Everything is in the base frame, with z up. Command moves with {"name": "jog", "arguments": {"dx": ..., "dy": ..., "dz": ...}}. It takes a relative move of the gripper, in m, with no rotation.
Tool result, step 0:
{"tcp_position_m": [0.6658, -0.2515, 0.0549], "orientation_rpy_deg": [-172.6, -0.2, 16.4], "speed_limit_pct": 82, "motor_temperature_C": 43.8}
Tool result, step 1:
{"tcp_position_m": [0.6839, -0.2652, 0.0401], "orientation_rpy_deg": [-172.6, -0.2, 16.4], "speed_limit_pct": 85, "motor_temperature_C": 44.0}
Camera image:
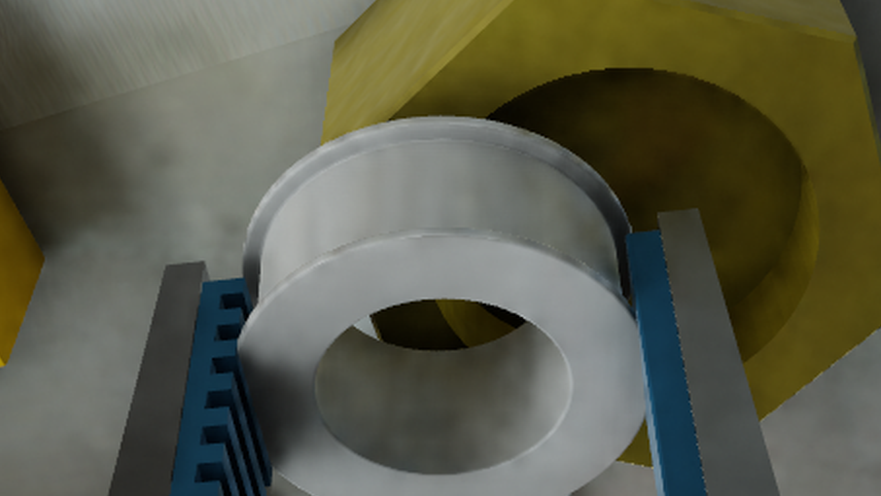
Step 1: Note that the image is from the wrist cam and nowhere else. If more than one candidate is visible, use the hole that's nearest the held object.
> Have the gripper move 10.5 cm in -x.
{"name": "jog", "arguments": {"dx": -0.1050, "dy": 0.0000, "dz": 0.0000}}

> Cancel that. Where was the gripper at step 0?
[0.6658, -0.2515, 0.0549]
